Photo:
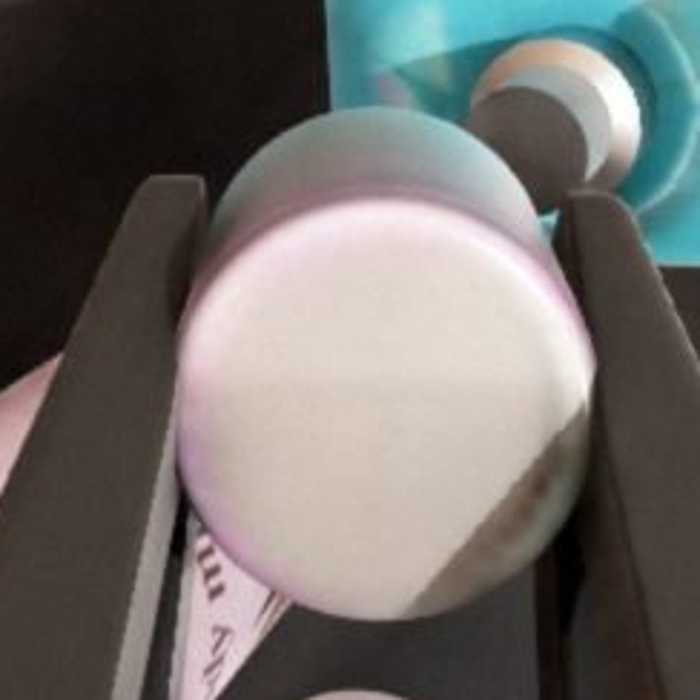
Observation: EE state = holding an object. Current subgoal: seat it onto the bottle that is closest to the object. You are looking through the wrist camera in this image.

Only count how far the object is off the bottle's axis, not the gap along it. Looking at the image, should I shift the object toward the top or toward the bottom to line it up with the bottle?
Shift it toward the top of the image.
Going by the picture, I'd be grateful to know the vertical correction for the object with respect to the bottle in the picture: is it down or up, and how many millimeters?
Up, 3 mm
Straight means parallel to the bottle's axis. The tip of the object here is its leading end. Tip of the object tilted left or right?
Left
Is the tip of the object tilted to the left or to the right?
The tip is tilted to the left.
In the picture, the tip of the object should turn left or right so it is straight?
right
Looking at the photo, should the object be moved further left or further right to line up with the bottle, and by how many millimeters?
Further right, 3 mm
